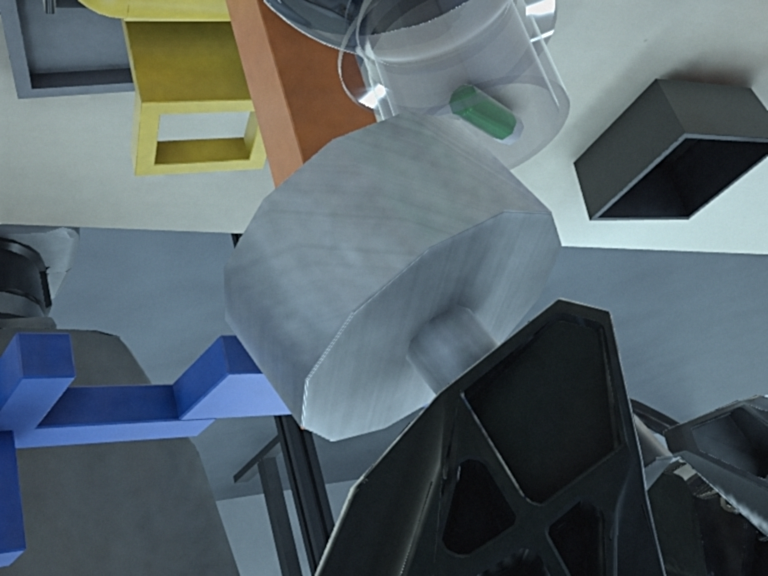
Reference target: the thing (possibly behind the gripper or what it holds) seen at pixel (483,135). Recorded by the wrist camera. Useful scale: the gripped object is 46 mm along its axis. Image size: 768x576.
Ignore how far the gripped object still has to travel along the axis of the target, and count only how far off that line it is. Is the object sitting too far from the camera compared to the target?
No

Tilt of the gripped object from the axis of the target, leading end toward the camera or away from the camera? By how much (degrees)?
3 degrees away

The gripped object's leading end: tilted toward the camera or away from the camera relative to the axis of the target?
away

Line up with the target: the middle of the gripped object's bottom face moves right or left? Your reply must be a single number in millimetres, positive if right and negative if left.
21

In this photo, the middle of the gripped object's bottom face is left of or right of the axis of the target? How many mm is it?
21 mm left

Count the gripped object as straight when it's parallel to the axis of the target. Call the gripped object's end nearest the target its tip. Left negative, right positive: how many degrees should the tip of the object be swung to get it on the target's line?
21°

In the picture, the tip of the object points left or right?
left

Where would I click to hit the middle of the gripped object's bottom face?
(353, 234)

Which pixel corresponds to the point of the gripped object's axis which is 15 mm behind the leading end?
(422, 315)

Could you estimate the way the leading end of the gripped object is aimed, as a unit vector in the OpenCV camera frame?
[-0.58, -0.69, 0.44]

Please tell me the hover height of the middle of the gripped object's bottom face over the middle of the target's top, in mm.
10

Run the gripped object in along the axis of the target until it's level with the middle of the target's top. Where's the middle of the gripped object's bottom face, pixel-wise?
(333, 168)

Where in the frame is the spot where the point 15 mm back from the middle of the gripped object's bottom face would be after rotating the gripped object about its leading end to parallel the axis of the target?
(385, 338)

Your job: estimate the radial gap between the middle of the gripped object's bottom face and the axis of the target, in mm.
21
